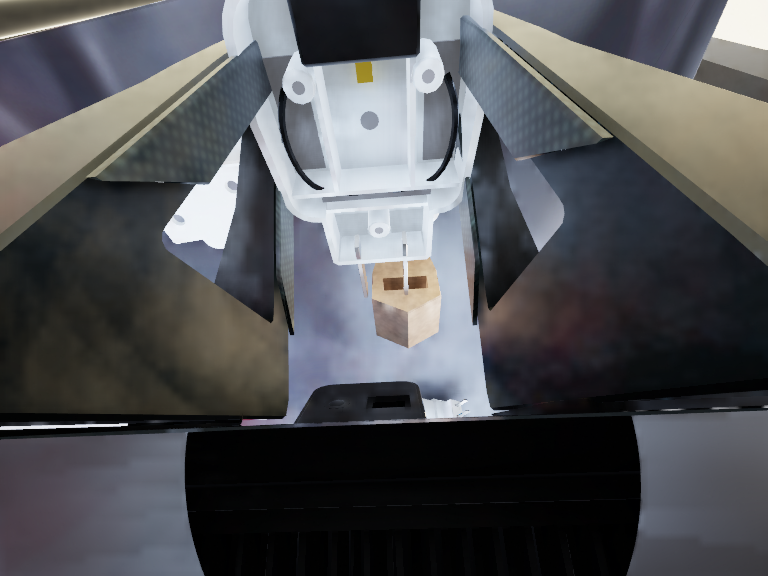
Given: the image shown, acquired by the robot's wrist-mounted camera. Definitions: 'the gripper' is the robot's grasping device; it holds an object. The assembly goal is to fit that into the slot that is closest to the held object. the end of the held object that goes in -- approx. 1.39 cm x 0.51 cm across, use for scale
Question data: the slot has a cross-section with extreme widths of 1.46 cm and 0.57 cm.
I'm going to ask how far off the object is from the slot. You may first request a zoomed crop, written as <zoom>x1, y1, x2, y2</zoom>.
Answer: <zoom>270, 120, 500, 350</zoom>
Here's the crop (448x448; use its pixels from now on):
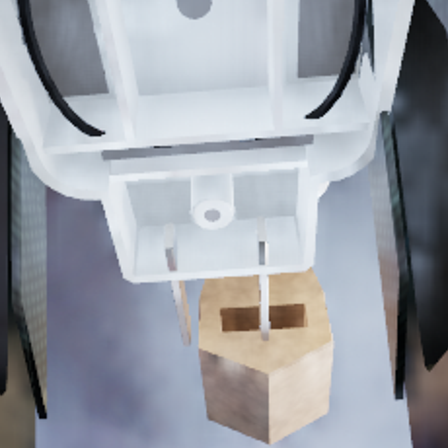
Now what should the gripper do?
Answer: Tilt the object's tail end 7° farther from the camera, pivoting on its leading end. Move the object 6 mm right and 4 mm farther from the camera. Then guide it straight in.
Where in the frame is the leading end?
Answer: (225, 332)
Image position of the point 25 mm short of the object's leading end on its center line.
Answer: (213, 217)
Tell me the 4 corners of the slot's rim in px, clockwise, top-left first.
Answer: (219, 308), (304, 303), (308, 327), (220, 332)
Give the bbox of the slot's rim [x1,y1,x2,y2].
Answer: [219, 303, 308, 332]
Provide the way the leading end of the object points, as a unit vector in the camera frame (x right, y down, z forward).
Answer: [0.07, 0.61, 0.79]
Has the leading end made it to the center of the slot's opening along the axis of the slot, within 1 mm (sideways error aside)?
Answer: yes
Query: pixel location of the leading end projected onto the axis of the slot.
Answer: (263, 313)
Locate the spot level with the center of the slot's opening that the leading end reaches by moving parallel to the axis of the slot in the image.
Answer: (226, 336)
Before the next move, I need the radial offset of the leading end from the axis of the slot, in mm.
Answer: 7
